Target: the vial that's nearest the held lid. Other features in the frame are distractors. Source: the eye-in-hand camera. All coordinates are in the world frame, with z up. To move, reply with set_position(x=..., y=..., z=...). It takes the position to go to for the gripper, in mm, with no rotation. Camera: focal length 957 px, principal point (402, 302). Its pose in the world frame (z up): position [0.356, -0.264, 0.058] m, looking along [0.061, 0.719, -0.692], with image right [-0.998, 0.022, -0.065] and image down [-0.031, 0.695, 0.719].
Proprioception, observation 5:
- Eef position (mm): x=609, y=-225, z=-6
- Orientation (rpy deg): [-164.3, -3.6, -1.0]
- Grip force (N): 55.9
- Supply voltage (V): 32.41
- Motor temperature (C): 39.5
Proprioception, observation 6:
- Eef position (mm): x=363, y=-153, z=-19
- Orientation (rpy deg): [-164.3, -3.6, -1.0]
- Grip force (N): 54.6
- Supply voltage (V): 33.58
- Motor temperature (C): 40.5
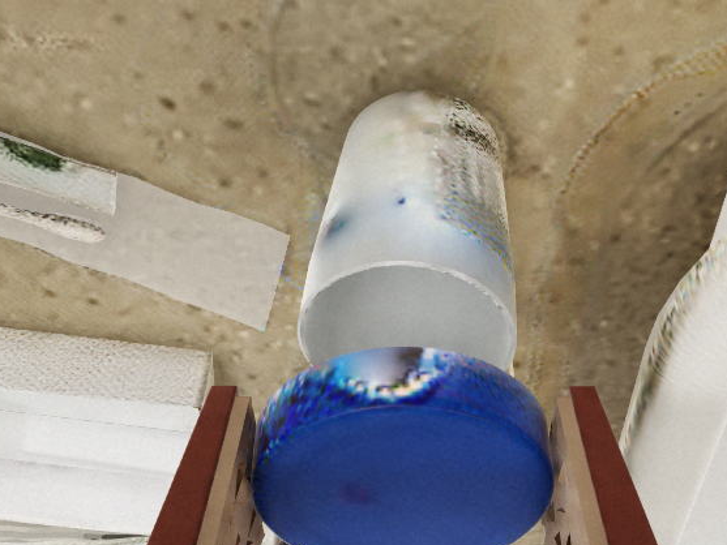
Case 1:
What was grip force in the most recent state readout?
54.6 N

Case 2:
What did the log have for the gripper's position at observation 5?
x=609, y=-225, z=-6

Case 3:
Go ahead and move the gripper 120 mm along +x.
set_position(x=483, y=-153, z=-19)
